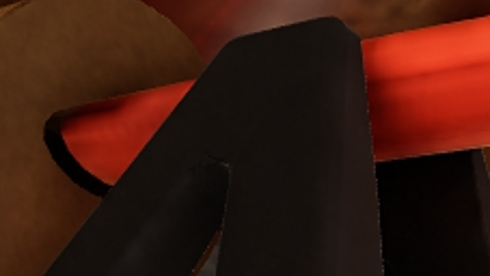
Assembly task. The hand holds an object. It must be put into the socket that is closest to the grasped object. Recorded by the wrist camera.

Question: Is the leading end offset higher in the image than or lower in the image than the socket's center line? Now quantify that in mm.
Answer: 0.2 mm higher

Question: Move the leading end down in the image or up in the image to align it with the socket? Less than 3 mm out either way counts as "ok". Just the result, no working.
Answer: ok

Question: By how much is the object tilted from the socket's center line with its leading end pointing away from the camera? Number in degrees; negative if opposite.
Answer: -3

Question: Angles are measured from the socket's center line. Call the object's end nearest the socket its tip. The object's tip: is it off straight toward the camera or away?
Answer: Toward, by 3°.
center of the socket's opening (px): (106, 154)
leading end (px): (108, 151)
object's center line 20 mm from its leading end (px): (229, 129)
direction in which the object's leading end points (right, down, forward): [-0.77, 0.18, 0.61]
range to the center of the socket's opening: 12.7 cm
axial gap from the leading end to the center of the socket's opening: 0.6 mm
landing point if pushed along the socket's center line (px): (105, 152)
